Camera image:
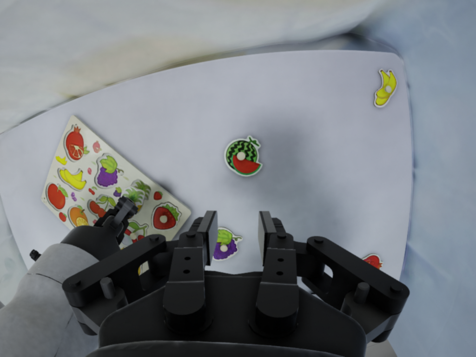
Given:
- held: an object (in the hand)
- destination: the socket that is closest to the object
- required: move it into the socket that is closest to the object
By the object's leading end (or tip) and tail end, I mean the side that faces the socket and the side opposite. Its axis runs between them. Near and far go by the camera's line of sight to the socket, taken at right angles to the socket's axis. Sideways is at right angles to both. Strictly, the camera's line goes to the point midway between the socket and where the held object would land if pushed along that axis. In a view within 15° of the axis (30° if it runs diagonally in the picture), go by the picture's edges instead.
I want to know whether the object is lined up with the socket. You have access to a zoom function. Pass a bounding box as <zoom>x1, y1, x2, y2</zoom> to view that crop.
<zoom>90, 150, 190, 250</zoom>
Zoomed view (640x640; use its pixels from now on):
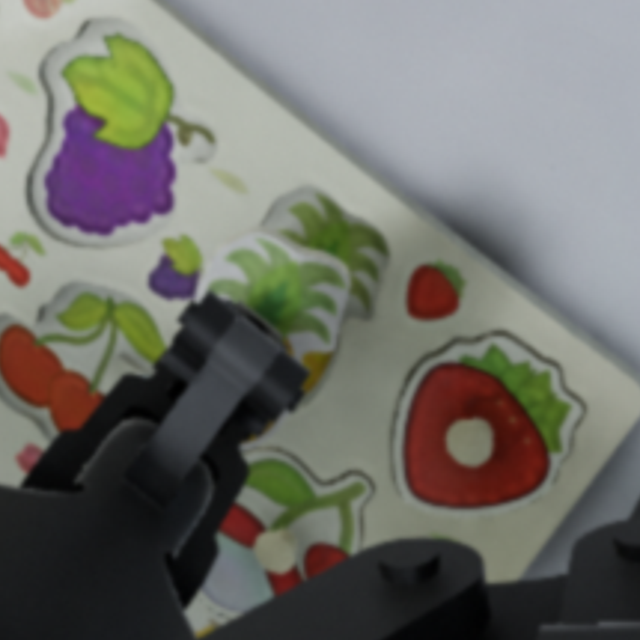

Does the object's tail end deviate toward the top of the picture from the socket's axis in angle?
No

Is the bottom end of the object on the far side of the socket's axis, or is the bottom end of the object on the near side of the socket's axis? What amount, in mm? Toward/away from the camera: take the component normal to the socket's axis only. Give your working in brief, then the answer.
Leading end at [250, 343], socket at [292, 304]
Gap along the axis ≈ 29.4 mm
Pushed straight in, it lands at [298, 309]
Its miss has a component of 2.5 px to the near side
Scale that way ≈ 3.06 px/mm
Offset = 2.5 / 3.06 = 0.8 mm
Answer: Near side, 0.8 mm

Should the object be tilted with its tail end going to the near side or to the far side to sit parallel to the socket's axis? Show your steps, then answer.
Leading end at [250, 343]
10 mm back along its center line: [246, 365]
If it were straight, that would be at [233, 355]
The difference has a component of 3.6 px to the near side
At about 3.21 px/mm, that's 3.6 / 3.21 = 1.1 mm
Its tail end leans asin(1.1 / 10) = 6° that way, so its leading end points to the far side
Answer: Far side
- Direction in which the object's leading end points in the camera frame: [-0.28, -0.45, 0.85]
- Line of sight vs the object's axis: 34 degrees
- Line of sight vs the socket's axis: 31 degrees
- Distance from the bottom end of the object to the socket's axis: 2.0 mm
